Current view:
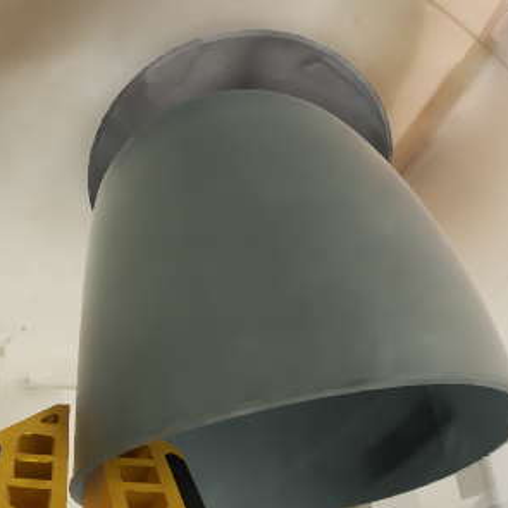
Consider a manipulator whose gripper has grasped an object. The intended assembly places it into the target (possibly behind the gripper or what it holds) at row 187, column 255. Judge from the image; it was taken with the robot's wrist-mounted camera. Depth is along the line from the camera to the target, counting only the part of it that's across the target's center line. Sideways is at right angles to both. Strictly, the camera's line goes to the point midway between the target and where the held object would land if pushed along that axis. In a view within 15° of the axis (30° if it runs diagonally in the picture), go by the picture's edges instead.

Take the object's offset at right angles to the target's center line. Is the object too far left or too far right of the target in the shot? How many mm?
Left, 15.1 mm
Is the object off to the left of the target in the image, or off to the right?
It's off to the left.
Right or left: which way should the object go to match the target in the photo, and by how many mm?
Right, 15.1 mm
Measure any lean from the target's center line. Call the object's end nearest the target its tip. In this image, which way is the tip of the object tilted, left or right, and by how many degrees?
Right, 5.0 degrees
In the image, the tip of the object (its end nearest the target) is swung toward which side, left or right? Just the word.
right
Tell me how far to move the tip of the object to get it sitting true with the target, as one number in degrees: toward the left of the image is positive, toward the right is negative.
5.0°
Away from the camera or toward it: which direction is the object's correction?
Toward the camera.
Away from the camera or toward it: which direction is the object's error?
Away from the camera.
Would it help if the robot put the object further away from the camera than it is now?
No
